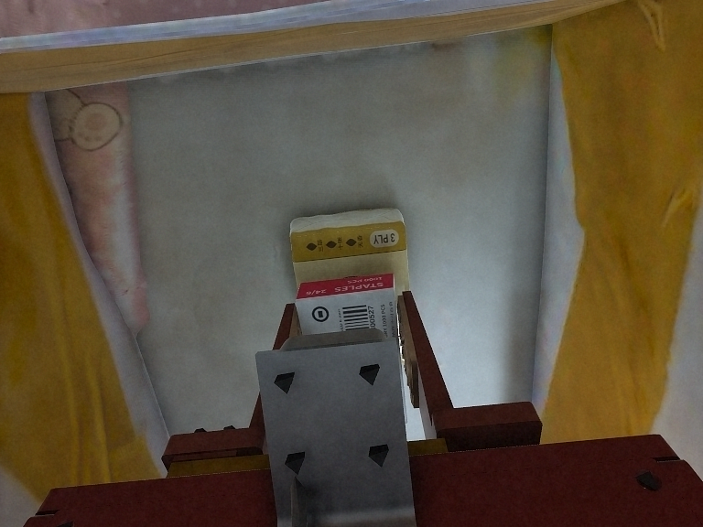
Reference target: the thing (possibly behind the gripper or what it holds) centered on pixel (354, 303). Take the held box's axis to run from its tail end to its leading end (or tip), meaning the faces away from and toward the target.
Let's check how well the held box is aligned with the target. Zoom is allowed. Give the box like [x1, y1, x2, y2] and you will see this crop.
[230, 170, 500, 440]
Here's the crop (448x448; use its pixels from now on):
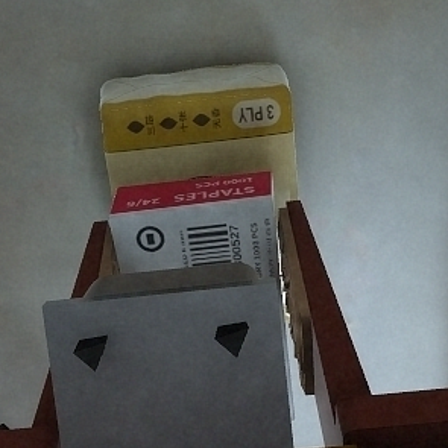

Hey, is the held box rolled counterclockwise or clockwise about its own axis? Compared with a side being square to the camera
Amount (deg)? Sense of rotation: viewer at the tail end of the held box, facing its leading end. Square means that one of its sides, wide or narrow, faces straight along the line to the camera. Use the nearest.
5° counterclockwise

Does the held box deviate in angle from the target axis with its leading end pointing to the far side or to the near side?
near side

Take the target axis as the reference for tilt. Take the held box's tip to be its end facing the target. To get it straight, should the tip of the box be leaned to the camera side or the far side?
Lean it 3° to the far side.

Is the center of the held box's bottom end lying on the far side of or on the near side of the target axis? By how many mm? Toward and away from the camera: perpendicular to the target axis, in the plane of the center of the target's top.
10.6 mm to the far side
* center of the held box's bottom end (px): (208, 291)
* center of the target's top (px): (206, 221)
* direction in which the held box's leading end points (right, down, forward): [-0.01, -0.44, 0.90]
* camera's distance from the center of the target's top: 20.1 cm
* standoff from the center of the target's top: 18.8 mm
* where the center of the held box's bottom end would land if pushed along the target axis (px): (207, 254)
